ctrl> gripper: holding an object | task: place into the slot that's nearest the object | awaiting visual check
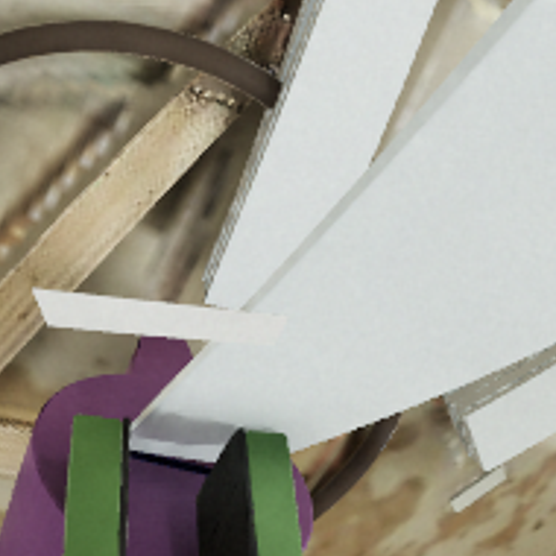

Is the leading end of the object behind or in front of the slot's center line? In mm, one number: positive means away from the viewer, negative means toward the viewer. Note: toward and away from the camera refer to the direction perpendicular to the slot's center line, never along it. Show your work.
Leading end at (184, 454), slot at (180, 465)
Gap along the axis ≈ 1.8 mm
Pushed straight in, it lands at (181, 460)
Its miss has a component of 4.9 px away from the viewer
Scale that way ≈ 2.8 px/mm
Offset = 4.9 / 2.8 = 1.8 mm
So: +1.8

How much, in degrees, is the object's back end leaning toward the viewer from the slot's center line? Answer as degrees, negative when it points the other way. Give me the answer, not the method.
+39
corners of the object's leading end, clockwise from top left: (115, 439), (251, 458), (251, 467), (114, 448)
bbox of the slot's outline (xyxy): [109, 444, 247, 483]
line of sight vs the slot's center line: 52 degrees
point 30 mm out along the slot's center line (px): (236, 355)
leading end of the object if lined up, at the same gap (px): (183, 459)
